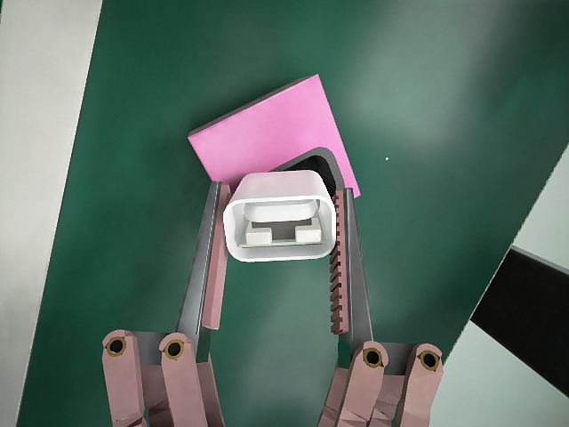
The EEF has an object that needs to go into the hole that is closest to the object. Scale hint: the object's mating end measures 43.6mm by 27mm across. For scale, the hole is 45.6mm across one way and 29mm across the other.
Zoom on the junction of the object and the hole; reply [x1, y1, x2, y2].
[210, 110, 420, 320]
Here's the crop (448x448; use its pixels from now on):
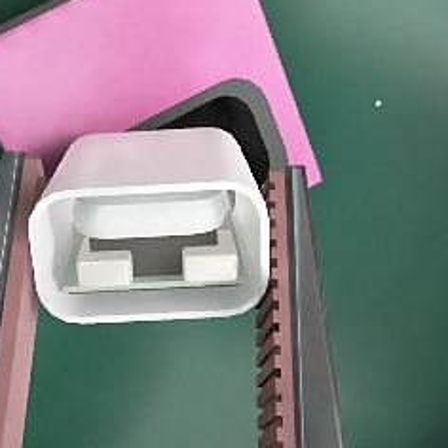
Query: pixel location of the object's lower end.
(154, 180)
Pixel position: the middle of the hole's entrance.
(185, 172)
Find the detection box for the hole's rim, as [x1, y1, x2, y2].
[97, 95, 269, 246]
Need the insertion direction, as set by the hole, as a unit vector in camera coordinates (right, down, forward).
[-0.25, -0.32, 0.91]
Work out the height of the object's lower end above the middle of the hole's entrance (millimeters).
7.9
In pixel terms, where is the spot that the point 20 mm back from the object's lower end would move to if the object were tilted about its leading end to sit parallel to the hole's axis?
(176, 204)
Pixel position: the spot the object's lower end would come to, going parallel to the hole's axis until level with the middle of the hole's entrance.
(146, 172)
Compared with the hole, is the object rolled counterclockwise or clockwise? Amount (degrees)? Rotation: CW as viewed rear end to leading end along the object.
20.7° clockwise
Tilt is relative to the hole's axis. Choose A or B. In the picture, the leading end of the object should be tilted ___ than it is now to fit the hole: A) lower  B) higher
A
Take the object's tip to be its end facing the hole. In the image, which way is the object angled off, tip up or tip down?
Tip up
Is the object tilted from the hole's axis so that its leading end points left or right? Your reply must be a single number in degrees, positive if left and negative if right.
-15.1
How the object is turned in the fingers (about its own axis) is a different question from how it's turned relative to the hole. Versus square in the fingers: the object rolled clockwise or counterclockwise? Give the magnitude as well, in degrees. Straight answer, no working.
6.4° counterclockwise
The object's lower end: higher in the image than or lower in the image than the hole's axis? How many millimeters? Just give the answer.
0.8 mm higher
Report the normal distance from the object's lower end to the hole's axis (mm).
10.6
